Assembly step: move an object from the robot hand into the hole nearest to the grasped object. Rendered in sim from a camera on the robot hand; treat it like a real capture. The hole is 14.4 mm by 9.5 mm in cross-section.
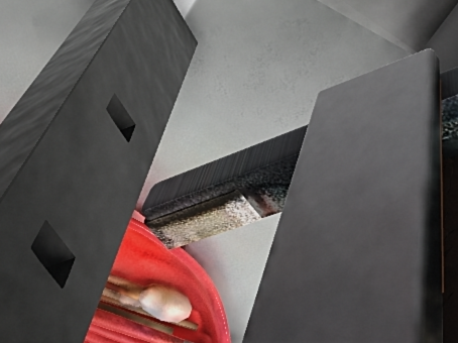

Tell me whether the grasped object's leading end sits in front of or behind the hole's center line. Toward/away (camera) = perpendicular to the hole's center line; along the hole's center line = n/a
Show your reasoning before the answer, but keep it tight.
Leading end at (157, 219), hole at (54, 253)
Gap along the axis ≈ 28.6 mm
Pushed straight in, it lands at (59, 253)
Its miss has a component of 5.6 px away from the viewer
Scale that way ≈ 2.71 px/mm
Offset = 5.6 / 2.71 = 2.1 mm
So: behind
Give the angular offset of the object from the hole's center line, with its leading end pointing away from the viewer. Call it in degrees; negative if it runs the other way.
11
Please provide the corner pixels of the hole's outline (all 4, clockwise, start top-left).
(45, 219), (76, 258), (62, 289), (29, 248)
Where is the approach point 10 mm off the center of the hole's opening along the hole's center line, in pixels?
(87, 242)
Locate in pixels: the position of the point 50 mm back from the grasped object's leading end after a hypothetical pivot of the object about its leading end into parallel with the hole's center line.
(345, 154)
